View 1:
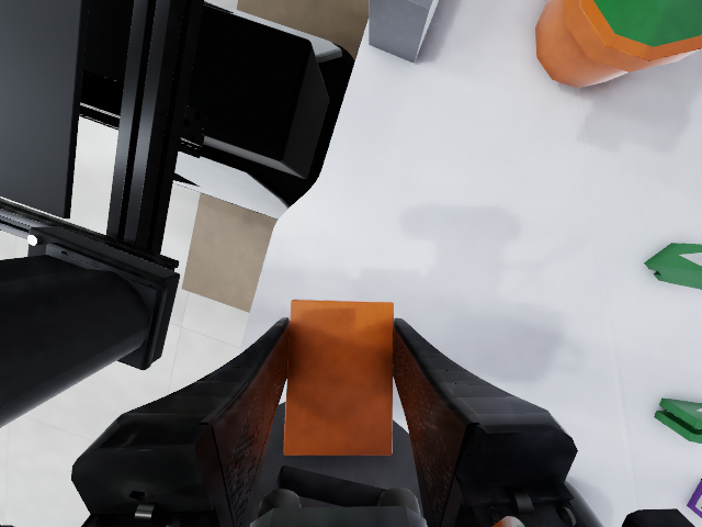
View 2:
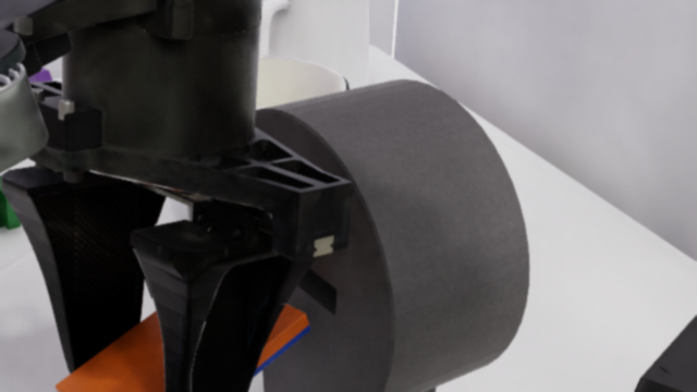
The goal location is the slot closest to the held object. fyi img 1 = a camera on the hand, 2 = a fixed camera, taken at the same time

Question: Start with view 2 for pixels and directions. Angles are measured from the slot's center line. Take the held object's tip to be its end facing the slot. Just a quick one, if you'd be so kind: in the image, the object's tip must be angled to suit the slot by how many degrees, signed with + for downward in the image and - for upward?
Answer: +18°
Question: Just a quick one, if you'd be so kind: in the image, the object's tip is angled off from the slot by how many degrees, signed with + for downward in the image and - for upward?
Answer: -18°
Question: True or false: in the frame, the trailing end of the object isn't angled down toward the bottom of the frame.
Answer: False
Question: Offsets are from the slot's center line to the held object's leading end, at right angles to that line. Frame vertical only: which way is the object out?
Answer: Toward the bottom
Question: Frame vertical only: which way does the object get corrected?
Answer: Toward the top
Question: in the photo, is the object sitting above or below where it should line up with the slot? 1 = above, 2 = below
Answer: 2
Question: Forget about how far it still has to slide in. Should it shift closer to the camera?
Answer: Yes
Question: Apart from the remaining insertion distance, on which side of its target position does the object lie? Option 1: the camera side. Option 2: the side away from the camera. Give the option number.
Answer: 2
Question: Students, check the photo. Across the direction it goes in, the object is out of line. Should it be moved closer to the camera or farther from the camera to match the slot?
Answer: Closer
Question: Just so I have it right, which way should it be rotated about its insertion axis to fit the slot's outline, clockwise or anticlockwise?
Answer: Clockwise
